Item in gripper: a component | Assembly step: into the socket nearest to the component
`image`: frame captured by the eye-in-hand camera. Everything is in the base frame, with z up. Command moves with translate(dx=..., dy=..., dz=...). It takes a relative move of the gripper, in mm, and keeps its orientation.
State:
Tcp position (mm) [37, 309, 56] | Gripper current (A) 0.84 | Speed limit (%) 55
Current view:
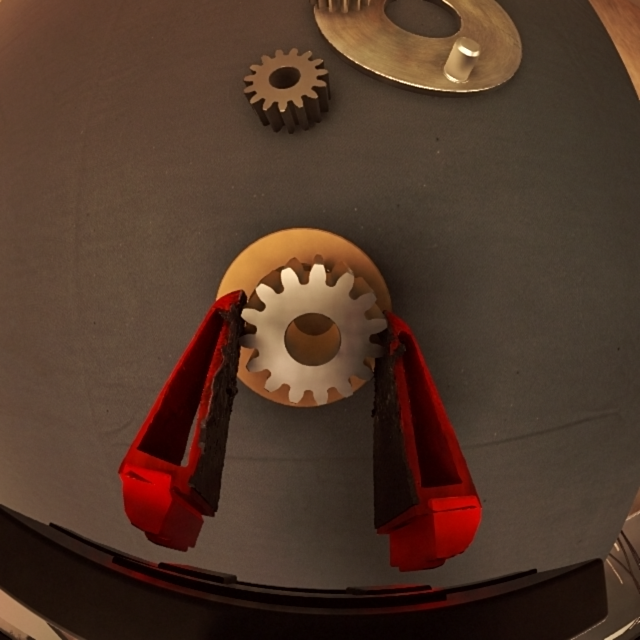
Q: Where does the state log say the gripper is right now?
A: [37, 309, 56]

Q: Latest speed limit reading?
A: 55%
